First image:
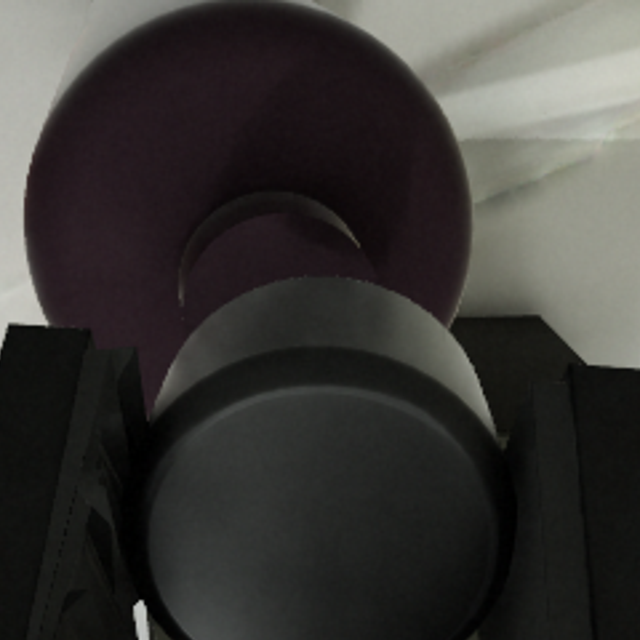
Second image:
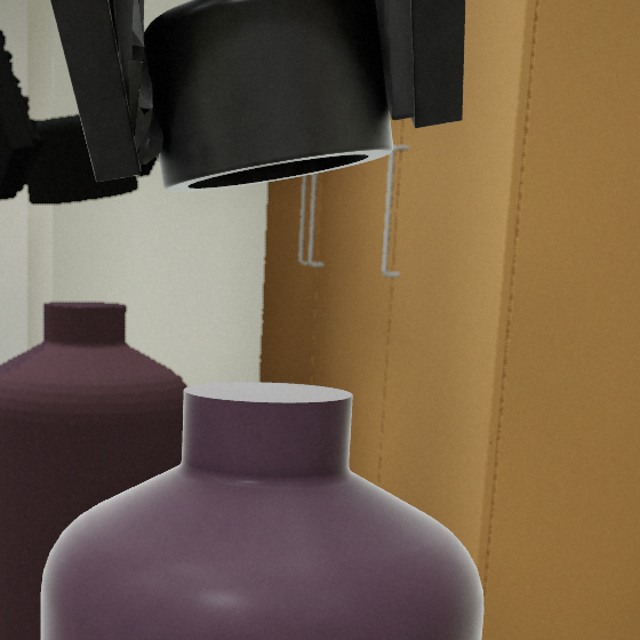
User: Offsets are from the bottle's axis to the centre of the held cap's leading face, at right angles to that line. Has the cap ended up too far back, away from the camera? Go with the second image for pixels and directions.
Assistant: No
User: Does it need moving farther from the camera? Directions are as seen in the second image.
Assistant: Yes.
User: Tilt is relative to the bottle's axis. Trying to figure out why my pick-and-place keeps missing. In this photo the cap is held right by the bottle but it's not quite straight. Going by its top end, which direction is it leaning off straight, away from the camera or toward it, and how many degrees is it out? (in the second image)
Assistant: Away from the camera, 2°
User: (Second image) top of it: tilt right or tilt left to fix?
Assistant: right
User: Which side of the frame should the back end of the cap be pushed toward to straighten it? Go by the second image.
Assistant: Right
